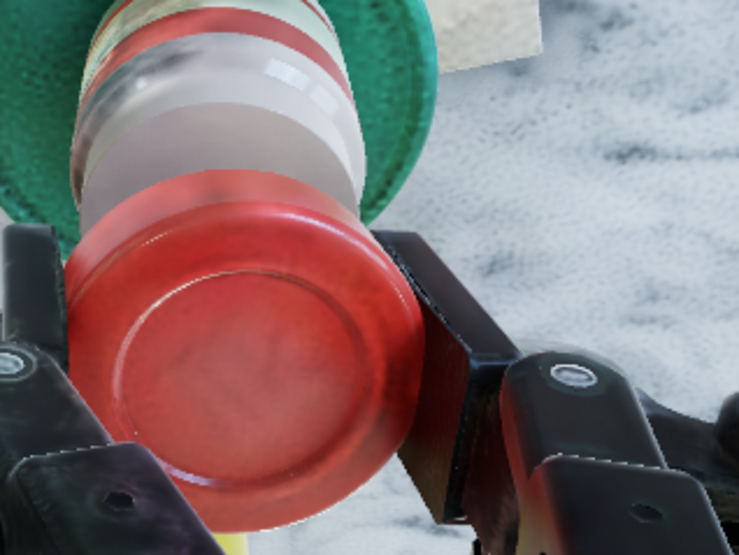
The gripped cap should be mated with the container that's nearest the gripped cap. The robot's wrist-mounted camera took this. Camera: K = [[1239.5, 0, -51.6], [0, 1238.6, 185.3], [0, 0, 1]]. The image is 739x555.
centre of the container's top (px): (216, 224)
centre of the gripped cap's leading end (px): (220, 329)
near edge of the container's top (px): (211, 100)
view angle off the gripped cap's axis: 29°
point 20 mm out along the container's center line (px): (219, 304)
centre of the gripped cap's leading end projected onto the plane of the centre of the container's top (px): (215, 222)
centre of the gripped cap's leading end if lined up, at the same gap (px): (221, 331)
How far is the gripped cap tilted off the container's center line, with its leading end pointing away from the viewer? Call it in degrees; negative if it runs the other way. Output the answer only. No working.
9
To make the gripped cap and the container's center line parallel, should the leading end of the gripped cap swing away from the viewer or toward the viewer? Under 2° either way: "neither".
toward
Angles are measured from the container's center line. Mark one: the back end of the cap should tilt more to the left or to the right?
left
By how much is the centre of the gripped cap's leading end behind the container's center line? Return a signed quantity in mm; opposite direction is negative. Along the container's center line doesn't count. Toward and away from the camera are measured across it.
-0.3
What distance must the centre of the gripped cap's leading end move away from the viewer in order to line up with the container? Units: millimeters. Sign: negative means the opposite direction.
0.3
